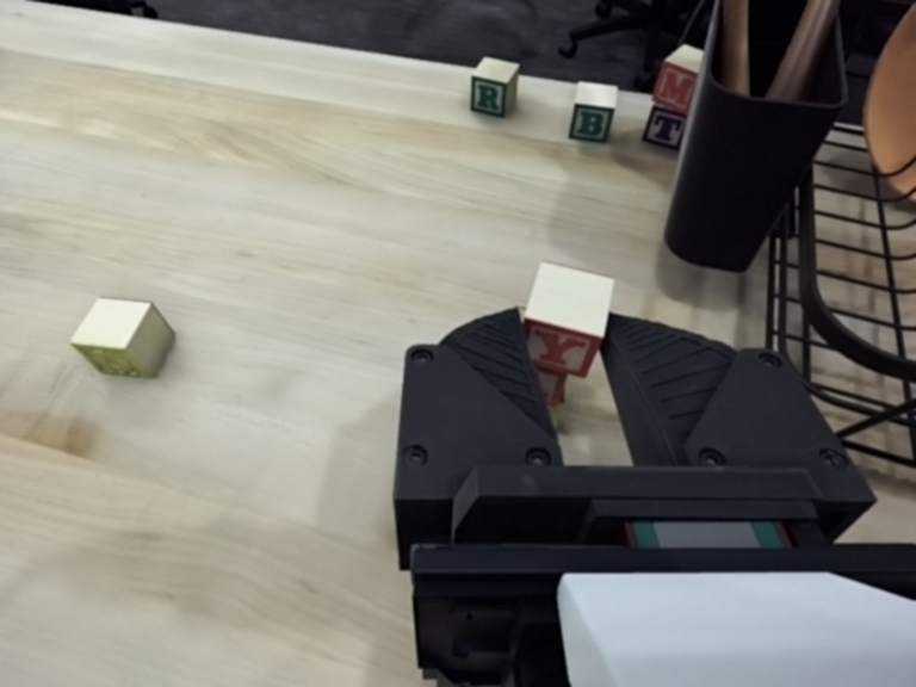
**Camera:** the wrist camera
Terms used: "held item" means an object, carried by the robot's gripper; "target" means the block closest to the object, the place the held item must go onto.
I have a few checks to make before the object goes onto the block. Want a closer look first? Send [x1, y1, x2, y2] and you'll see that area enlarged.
[470, 240, 640, 410]
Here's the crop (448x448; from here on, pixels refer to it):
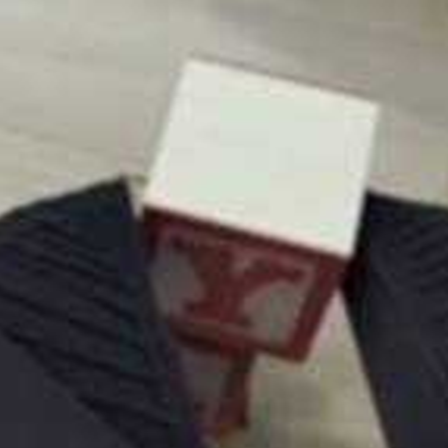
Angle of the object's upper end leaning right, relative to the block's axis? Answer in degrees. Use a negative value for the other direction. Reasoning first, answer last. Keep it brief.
Bottom at [229, 264]
20 mm back along its center line: [253, 188]
If it were straight, that would be at [250, 187]
The difference has a component of 3.0 px right
At about 6.85 px/mm, that's 3.0 / 6.85 = 0.4 mm
Its upper end leans asin(0.4 / 20) = 1° that way, so its bottom points left
Answer: 1
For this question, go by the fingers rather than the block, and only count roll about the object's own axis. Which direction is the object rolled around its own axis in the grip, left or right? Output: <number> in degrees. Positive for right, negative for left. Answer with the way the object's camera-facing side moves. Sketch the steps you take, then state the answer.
Across its bottom, its midline runs from [140, 241] to [319, 288]
Square in the fingers, that would run from [138, 264] to [319, 265]
So it's rolled about 18° left
Answer: -18
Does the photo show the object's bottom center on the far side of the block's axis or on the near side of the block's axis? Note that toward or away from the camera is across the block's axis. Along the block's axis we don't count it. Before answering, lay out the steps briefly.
Bottom at [229, 264], block at [183, 258]
Gap along the axis ≈ 4.2 mm
Pushed straight on, it lands at [225, 279]
Its miss has a component of 10.1 px to the near side
Scale that way ≈ 4.94 px/mm
Offset = 10.1 / 4.94 = 2.0 mm
Answer: Near side
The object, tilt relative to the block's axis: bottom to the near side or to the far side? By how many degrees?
Far side, 1°
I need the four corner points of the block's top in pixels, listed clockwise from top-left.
[114, 170], [284, 206], [258, 354], [75, 313]
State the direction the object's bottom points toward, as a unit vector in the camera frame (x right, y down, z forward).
[-0.02, 0.56, 0.83]
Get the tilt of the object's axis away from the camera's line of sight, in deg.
36°
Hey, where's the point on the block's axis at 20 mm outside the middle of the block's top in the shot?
[200, 182]
